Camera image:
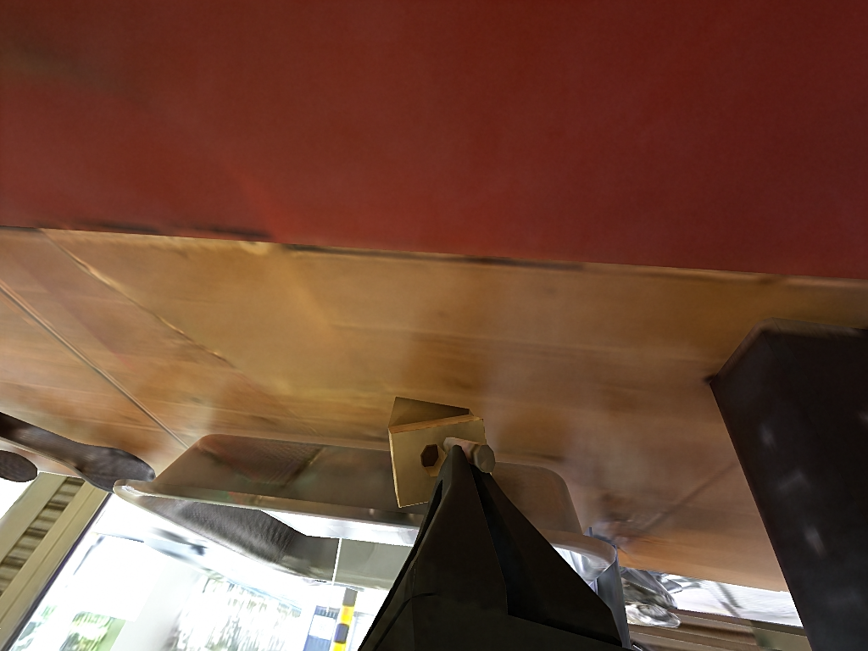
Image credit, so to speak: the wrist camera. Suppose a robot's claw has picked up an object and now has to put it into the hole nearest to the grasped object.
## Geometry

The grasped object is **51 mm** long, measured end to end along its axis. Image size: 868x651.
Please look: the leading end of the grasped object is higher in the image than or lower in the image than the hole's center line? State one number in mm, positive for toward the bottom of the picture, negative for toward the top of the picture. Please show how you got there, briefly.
Leading end at x=449, y=446, hole at x=433, y=460
Gap along the axis ≈ 5.2 mm
Pushed straight in, it lands at x=447, y=445
Its miss has a component of 14.6 px toward the top of the picture
Scale that way ≈ 2.17 px/mm
Offset = 14.6 / 2.17 = 6.7 mm
Answer: -6.7

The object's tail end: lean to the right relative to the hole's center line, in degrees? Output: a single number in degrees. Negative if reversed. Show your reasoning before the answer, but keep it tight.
Leading end at x=449, y=446
50 mm back along its center line: x=486, y=458
If it were straight, that would be at x=478, y=469
The difference has a component of 8.5 px to the right
At about 2.82 px/mm, that's 8.5 / 2.82 = 3.0 mm
Its tail end leans asin(3.0 / 50) = 3° that way, so its leading end points to the left
Answer: 3

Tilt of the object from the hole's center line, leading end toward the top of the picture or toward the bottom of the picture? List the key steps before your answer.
Leading end at x=449, y=446
50 mm back along its center line: x=486, y=458
If it were straight, that would be at x=478, y=469
The difference has a component of 10.2 px toward the top of the picture
At about 3.04 px/mm, that's 10.2 / 3.04 = 3.4 mm
Its tail end leans asin(3.4 / 50) = 4° that way, so its leading end points toward the bottom of the picture
Answer: down
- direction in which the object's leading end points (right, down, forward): [-0.22, 0.22, 0.95]
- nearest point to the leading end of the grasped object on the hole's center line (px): x=435, y=462
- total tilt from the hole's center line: 5 degrees
